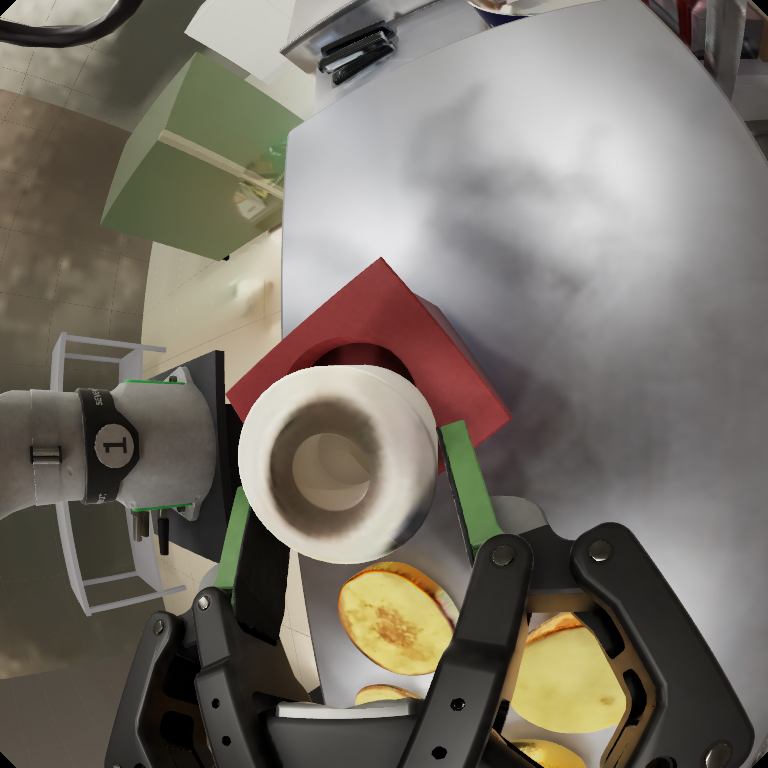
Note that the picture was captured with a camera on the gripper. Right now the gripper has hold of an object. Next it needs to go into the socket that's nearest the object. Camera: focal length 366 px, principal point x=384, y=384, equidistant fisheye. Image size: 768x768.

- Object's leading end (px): x=363, y=438
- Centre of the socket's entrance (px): x=345, y=411
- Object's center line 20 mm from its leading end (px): x=351, y=450
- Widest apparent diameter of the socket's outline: 148 px
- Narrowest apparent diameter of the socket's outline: 141 px
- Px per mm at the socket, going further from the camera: 2.4
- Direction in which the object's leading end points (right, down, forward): [0.14, -0.06, 0.99]
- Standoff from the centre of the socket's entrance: 4.0 mm
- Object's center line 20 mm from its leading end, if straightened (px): x=349, y=446
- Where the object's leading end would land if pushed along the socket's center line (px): x=365, y=437
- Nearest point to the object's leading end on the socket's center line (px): x=342, y=411

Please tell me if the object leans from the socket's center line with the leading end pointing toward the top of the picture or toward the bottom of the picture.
Up

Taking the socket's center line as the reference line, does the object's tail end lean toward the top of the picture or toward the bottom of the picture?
Down

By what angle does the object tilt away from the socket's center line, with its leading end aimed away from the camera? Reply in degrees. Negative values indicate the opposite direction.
1

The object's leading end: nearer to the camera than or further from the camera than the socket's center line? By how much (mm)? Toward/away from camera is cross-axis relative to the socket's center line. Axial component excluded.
Nearer, 4.6 mm
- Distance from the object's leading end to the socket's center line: 13.5 mm
